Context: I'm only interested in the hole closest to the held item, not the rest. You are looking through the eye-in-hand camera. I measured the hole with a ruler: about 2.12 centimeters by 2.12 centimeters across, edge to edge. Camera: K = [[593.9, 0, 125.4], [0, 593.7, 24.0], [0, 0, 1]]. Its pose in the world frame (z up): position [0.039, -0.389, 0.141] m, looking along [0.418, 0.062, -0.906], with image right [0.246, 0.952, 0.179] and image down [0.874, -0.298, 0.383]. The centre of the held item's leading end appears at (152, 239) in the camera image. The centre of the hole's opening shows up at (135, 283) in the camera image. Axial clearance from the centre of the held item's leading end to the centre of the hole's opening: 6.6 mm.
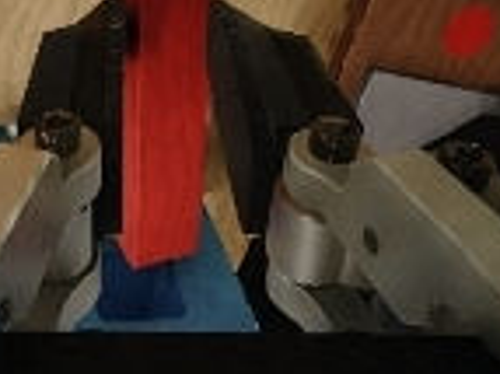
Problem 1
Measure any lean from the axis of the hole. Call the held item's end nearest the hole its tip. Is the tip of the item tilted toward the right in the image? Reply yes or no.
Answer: yes
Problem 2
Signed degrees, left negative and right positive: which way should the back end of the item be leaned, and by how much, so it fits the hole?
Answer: +6°
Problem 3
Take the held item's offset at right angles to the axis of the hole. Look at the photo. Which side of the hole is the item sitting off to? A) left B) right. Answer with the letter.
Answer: B
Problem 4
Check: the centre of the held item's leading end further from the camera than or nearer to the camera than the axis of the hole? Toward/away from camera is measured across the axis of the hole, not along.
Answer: further
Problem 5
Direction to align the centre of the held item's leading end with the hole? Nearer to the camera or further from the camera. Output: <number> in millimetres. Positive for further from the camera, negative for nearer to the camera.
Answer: -8.8
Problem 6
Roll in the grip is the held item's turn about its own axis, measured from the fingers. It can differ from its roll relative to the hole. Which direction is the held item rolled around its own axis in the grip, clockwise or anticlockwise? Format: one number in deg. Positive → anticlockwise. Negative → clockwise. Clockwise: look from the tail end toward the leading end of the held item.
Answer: +21
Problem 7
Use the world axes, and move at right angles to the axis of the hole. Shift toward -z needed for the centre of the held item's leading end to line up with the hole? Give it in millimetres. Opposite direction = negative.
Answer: -7.6
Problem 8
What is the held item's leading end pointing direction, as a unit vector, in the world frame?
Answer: [0.96, -0.27, 0.02]
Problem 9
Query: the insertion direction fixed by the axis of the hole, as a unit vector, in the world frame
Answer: [0.93, -0.37, 0.00]
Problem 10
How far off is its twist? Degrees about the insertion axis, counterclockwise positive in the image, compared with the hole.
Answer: +11
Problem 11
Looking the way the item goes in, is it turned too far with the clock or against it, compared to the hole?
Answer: Against it
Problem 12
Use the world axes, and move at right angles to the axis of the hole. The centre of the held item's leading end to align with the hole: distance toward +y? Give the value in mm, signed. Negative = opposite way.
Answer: -4.7
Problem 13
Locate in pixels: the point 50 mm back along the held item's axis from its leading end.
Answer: (159, 59)
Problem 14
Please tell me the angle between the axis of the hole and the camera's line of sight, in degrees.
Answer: 45 degrees
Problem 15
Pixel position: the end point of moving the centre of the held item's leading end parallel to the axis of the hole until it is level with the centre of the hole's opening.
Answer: (149, 259)
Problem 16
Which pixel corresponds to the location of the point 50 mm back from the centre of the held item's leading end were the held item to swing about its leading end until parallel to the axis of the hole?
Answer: (183, 60)
